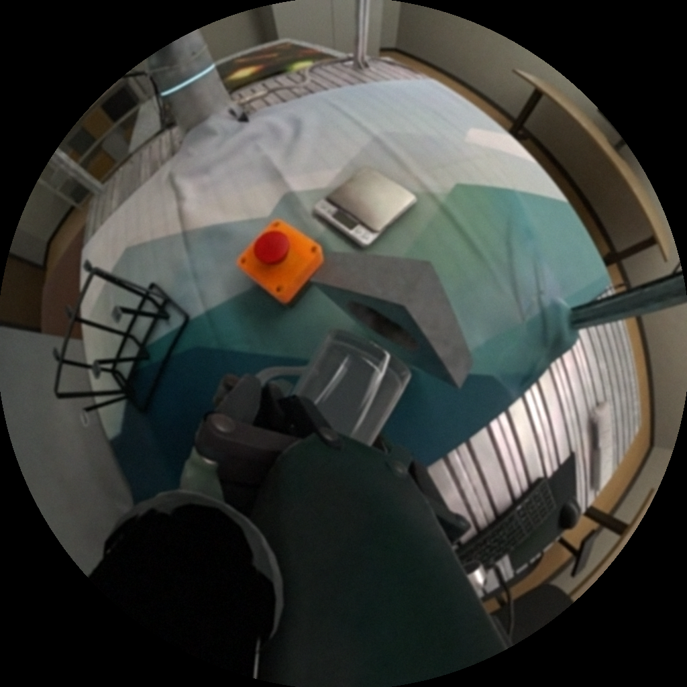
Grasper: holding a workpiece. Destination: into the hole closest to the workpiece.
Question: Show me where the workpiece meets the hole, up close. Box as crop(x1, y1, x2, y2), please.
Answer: crop(280, 210, 500, 430)
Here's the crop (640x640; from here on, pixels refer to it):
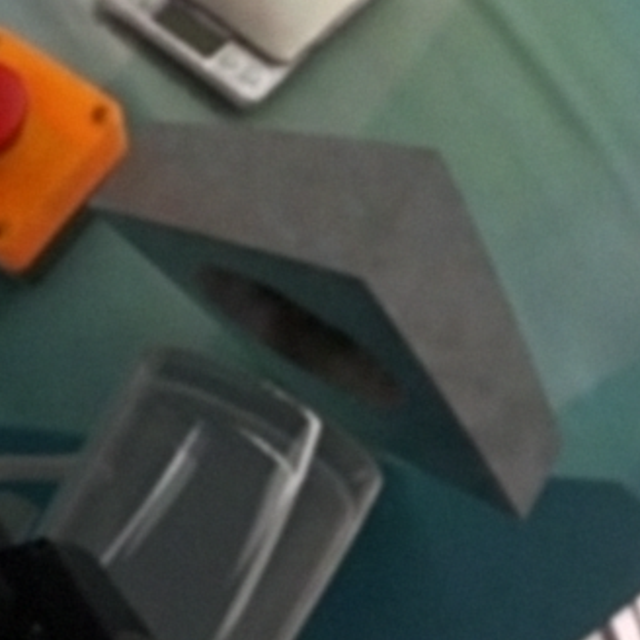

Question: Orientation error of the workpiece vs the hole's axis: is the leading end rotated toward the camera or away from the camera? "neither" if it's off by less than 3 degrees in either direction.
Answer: away

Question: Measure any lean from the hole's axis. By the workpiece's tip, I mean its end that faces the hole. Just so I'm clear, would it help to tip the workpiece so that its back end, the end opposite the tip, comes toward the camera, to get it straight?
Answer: No

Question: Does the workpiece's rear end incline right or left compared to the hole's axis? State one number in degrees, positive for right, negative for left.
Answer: 3

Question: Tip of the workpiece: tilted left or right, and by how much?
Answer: Left by 3°

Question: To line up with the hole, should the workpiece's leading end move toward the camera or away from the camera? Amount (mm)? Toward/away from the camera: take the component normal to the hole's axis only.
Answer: Unclear from this view: probably between 12.0 mm away and 23.0 mm away. A closer look or another angle would help.

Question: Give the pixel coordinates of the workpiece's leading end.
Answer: (260, 418)

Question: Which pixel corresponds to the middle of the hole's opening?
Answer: (296, 339)

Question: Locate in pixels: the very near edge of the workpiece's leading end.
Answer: (280, 386)

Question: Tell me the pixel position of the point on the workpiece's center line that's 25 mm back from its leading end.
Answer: (211, 502)

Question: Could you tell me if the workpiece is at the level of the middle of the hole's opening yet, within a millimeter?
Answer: no

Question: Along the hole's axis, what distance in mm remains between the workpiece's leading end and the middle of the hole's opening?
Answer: 26.3 mm

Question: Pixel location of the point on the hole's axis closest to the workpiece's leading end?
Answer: (247, 417)

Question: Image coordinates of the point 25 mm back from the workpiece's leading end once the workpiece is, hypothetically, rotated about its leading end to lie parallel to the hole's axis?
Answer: (207, 500)
